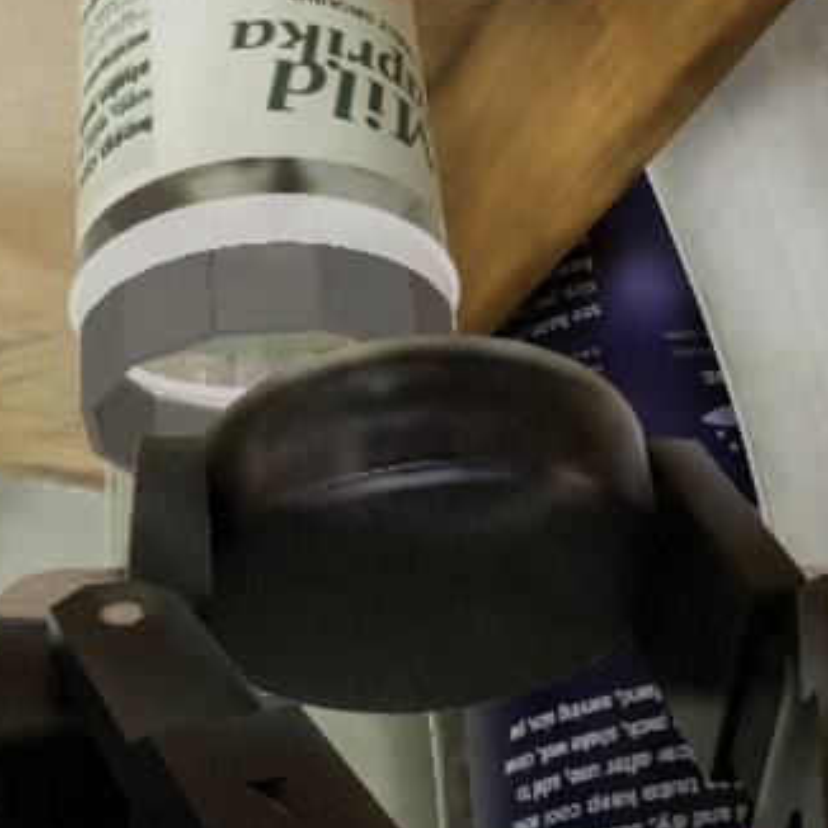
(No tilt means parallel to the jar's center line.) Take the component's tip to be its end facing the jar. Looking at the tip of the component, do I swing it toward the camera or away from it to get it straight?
Toward
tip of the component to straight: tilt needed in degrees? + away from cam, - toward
-11°
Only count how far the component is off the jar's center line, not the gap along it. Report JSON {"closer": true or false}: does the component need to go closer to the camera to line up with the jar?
{"closer": false}
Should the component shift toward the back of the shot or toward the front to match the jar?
Toward the back
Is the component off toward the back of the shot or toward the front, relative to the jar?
Toward the front
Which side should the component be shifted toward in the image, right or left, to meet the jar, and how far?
Left, 16 mm
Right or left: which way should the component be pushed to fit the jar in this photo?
It should be pushed to the left.
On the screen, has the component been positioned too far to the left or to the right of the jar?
It has been positioned too far to the right.
